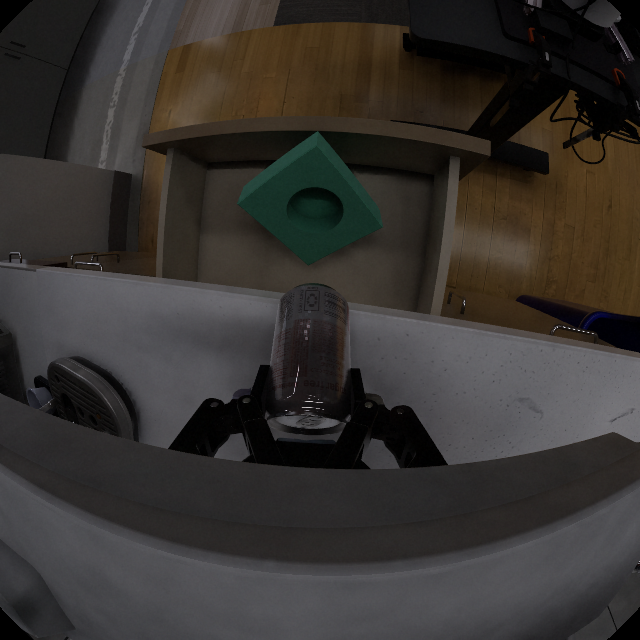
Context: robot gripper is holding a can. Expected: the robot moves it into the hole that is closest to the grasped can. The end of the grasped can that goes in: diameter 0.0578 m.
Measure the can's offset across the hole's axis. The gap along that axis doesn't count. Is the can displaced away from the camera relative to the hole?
Yes
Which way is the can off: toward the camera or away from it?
Away from the camera, 15.1 mm.
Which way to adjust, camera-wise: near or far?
Near.
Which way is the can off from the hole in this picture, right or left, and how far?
Right, 2.9 mm
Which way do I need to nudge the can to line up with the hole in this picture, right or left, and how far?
Left, 2.9 mm
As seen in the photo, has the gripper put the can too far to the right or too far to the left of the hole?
It has put it too far to the right.
